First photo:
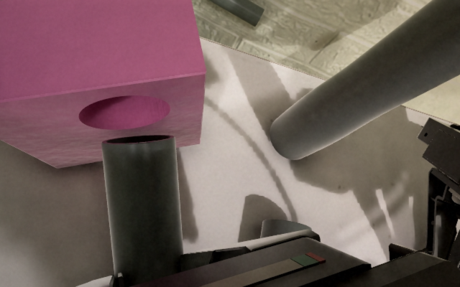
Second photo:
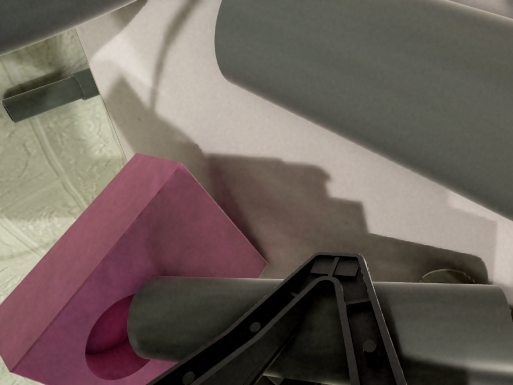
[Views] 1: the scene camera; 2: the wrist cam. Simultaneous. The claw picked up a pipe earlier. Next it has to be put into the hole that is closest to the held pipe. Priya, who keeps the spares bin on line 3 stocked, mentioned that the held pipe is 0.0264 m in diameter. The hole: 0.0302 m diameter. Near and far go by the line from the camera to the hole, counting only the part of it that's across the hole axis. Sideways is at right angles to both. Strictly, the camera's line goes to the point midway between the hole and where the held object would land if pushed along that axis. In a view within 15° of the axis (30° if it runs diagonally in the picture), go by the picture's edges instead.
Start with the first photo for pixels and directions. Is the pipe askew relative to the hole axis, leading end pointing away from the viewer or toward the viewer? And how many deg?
toward, 23°
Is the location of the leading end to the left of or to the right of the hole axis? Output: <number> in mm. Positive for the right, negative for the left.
3
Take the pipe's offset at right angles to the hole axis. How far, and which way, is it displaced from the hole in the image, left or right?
3 mm right
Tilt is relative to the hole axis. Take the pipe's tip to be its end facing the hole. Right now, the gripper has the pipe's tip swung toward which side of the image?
Right
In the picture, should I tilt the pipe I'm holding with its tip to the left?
Yes
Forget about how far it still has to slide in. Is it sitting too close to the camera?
No
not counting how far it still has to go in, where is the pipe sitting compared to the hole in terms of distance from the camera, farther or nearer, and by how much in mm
farther, 9 mm
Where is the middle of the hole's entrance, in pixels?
(126, 114)
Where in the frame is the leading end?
(139, 139)
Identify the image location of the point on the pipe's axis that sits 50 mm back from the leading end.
(150, 266)
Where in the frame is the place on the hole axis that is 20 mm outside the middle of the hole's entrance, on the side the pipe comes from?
(134, 170)
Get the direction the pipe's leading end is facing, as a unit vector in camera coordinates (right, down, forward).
[-0.05, -0.99, -0.13]
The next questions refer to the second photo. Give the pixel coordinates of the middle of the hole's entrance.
(130, 336)
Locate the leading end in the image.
(154, 316)
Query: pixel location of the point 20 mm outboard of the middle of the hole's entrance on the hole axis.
(162, 364)
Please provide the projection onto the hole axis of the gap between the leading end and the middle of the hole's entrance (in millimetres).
6 mm
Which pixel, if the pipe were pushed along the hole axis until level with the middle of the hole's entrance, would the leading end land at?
(144, 308)
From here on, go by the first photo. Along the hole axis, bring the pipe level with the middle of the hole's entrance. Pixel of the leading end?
(136, 122)
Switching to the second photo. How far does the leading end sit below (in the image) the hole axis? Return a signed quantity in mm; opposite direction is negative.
-10
